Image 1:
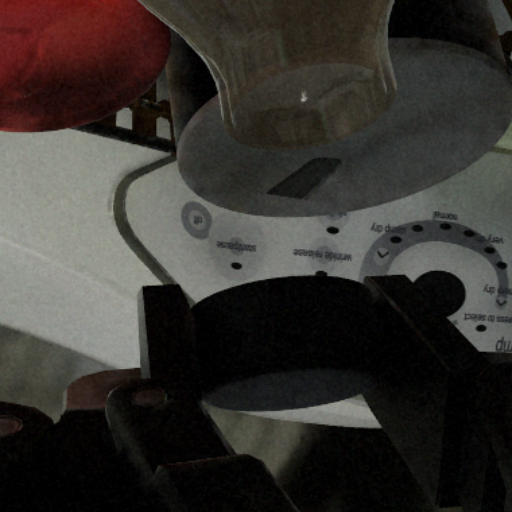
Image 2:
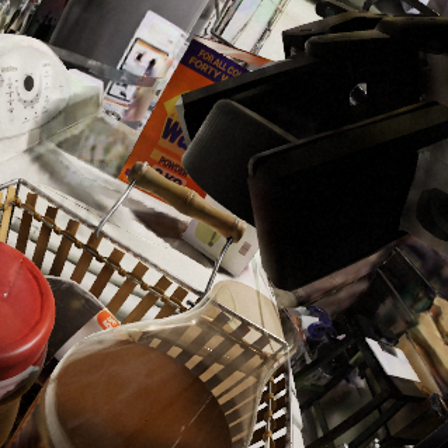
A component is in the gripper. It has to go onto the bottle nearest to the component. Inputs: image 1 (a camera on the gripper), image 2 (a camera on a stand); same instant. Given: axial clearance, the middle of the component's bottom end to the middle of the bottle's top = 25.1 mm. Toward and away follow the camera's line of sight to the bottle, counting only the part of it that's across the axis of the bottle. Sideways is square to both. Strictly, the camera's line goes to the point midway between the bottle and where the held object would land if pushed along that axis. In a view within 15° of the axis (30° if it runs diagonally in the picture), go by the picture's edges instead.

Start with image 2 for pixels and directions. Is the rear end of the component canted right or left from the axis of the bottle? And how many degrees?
left, 1°

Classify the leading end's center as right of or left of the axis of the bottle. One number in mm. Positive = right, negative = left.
-17.1

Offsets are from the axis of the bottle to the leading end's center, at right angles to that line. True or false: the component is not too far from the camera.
True
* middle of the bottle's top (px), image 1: (308, 108)
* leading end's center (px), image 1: (277, 308)
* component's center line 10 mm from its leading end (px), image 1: (285, 367)
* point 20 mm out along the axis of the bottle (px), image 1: (328, 226)
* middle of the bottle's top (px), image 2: (256, 317)
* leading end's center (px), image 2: (249, 197)
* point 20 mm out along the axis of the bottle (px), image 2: (308, 255)
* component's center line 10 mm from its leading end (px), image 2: (277, 154)
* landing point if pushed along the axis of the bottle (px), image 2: (185, 289)
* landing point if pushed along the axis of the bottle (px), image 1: (257, 171)

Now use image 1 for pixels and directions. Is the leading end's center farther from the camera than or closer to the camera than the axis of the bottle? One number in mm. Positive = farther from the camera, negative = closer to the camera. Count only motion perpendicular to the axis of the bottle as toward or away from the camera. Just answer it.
17.8
